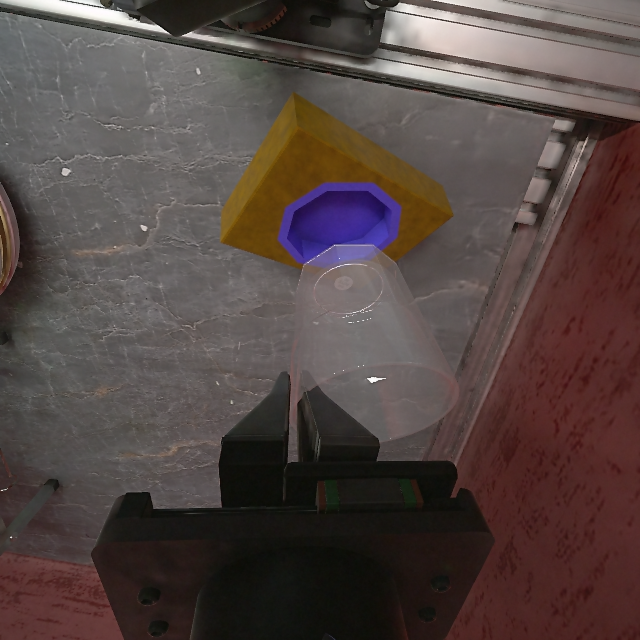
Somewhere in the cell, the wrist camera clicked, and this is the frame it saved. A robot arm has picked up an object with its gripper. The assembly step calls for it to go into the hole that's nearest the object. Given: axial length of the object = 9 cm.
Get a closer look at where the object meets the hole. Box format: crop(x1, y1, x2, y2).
crop(180, 120, 530, 470)
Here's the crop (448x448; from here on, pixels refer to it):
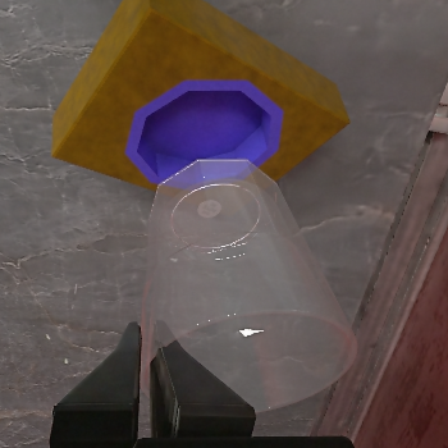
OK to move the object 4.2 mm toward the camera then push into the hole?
Not yet. Swing the object's tail end 11.1 degrees away from the camera, pivoting on its leading end. Then make that move, and slide it straight in.
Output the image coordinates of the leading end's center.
(213, 207)
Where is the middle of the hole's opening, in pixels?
(204, 142)
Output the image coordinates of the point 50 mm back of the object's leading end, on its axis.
(230, 287)
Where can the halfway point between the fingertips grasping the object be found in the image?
(146, 336)
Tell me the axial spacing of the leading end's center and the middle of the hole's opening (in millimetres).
39.4 mm
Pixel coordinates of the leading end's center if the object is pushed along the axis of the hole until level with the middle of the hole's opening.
(203, 147)
